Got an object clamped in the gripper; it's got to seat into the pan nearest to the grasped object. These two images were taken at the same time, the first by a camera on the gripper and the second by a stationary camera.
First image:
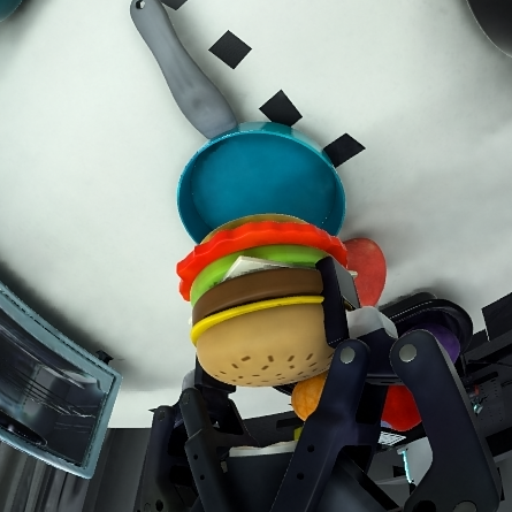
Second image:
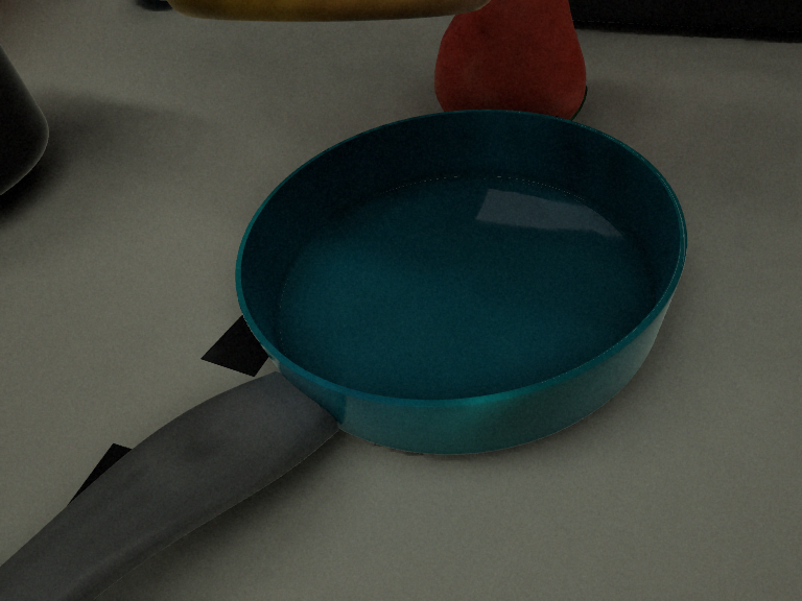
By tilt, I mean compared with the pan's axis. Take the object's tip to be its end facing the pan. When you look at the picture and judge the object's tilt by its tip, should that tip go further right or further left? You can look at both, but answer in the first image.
The tip should go further right.
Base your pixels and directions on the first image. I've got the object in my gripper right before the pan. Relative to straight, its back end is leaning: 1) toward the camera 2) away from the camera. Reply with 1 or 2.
2
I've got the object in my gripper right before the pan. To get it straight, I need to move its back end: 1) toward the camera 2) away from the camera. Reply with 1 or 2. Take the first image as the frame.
1
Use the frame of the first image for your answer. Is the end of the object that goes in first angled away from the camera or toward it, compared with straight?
toward
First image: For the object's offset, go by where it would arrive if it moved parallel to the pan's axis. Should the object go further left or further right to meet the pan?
left
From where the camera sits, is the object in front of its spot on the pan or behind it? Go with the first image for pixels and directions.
in front
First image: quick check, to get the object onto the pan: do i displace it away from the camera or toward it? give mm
away from the camera, 16.4 mm
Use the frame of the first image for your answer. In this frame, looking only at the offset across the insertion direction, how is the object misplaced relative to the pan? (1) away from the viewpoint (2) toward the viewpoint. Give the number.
2
